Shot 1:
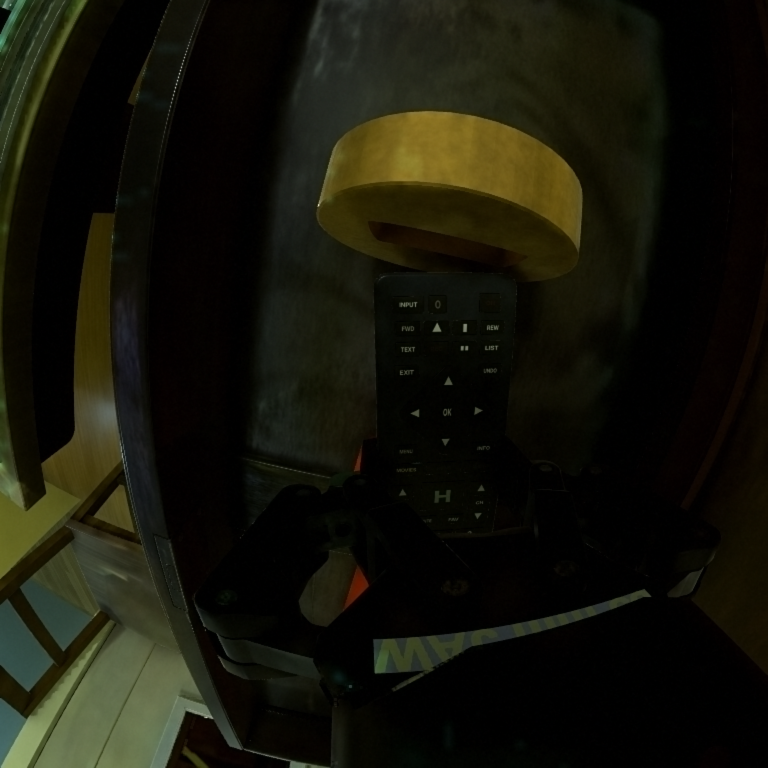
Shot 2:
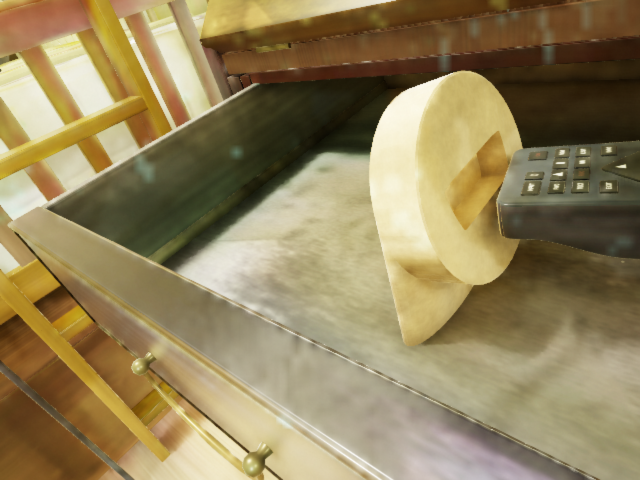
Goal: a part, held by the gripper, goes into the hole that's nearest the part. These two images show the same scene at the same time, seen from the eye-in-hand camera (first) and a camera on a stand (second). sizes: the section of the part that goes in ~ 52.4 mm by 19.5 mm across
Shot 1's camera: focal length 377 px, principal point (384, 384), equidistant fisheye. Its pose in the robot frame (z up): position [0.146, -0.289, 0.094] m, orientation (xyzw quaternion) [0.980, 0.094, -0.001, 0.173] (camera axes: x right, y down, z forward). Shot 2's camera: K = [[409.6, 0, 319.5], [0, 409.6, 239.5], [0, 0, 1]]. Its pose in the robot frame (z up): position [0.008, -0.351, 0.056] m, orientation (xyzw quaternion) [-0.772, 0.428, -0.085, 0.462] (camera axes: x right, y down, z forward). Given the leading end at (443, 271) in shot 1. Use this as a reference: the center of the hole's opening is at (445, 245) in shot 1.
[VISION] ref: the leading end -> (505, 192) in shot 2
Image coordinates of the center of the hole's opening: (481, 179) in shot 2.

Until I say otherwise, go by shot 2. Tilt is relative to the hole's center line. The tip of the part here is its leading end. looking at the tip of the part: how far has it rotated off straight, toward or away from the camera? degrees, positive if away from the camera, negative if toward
-16°
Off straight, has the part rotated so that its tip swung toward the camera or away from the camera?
Toward the camera
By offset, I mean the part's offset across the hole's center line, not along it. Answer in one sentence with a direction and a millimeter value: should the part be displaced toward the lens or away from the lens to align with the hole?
It should be displaced 6.0 mm toward the lens.
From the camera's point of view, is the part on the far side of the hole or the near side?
The far side
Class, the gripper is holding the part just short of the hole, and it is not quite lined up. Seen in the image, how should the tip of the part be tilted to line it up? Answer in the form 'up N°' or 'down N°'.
down 5°
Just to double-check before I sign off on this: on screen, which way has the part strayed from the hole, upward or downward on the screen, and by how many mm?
Downward, 7.0 mm
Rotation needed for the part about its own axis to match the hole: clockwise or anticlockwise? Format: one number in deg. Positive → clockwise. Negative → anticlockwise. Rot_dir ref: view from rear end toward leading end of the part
-2
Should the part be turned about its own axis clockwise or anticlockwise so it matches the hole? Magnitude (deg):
Anticlockwise, 2 degrees
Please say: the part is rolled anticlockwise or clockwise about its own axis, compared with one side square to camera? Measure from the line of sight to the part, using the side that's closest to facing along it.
Anticlockwise
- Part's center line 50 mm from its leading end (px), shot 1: (442, 399)
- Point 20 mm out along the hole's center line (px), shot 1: (436, 298)
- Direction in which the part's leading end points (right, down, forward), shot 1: [-0.02, -0.96, -0.28]
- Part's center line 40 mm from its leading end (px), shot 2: (619, 189)
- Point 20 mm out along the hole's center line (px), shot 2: (528, 172)
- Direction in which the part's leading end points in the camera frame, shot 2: [-0.83, -0.04, 0.56]
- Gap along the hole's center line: 7.5 mm
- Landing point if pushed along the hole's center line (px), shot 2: (489, 194)
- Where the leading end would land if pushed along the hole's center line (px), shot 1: (446, 252)
